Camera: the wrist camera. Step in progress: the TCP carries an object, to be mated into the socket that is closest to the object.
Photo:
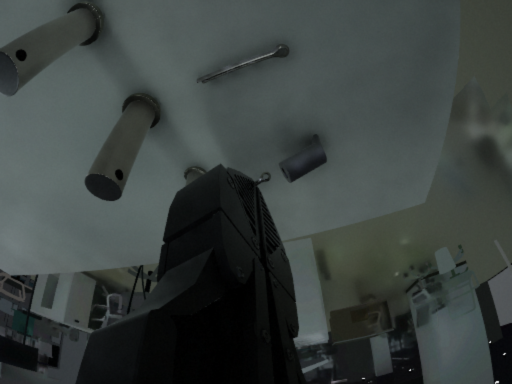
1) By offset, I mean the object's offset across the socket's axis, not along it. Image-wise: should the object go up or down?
Down
